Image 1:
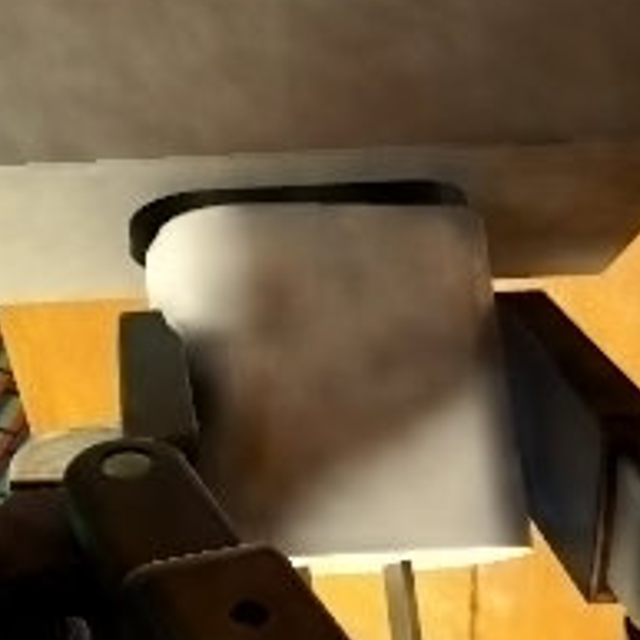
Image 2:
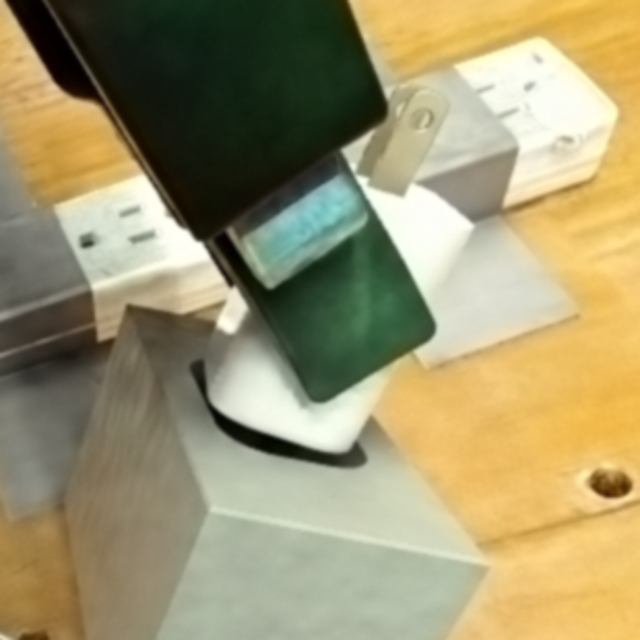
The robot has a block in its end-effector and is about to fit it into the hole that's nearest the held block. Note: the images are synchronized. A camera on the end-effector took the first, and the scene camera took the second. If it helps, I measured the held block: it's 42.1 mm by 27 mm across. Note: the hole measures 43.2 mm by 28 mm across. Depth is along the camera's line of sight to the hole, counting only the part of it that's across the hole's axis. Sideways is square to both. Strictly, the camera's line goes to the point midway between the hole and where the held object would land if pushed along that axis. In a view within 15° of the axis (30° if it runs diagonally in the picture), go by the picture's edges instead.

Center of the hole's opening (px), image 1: (293, 230)
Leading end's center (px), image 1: (310, 240)
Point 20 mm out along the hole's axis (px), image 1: (309, 376)
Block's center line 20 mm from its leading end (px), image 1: (327, 390)
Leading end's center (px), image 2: (272, 397)
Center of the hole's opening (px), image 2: (272, 409)
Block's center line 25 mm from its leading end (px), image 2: (332, 275)
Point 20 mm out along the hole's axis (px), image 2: (313, 311)
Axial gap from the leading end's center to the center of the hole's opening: 1.5 mm
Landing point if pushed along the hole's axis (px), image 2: (269, 404)
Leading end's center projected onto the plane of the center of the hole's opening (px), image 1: (309, 229)
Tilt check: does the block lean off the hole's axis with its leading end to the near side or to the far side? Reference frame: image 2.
Near side
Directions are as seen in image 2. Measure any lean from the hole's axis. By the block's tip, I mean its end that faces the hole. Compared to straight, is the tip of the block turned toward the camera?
Yes
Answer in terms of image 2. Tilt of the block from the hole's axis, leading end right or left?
Left
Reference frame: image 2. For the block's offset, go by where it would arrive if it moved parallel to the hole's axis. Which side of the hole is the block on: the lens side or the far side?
the far side
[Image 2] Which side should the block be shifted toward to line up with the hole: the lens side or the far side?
the lens side
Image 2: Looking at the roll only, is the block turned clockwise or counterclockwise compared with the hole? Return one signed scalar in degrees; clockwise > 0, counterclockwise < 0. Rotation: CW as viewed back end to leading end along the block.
+10
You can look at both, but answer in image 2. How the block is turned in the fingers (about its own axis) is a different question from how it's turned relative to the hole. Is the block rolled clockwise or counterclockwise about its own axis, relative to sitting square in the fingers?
Clockwise
